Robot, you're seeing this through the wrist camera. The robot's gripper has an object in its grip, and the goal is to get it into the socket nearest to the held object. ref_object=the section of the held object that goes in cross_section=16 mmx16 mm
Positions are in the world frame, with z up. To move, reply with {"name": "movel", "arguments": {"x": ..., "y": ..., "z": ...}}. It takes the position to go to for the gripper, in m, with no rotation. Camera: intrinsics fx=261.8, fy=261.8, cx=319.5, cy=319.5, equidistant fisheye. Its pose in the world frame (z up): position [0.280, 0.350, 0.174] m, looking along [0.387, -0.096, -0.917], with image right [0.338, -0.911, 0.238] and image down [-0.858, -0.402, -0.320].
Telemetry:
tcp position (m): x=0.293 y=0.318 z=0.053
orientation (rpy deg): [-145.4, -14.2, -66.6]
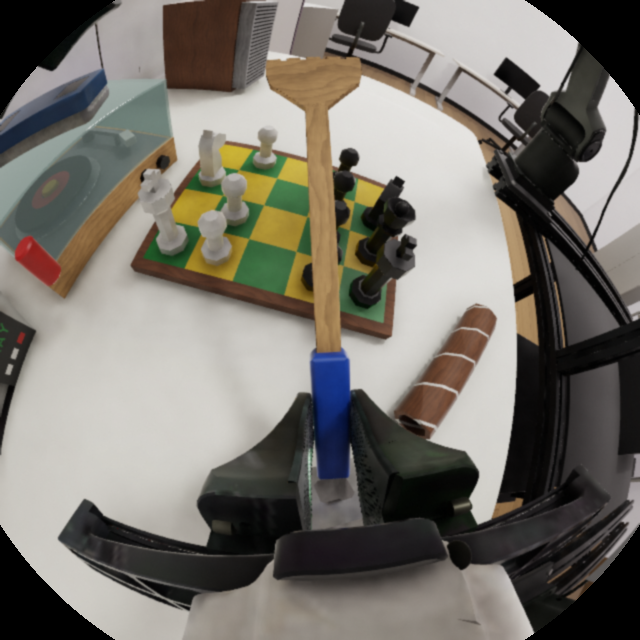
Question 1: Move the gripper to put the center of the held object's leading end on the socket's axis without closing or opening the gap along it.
{"name": "movel", "arguments": {"x": 0.289, "y": 0.318, "z": 0.060}}
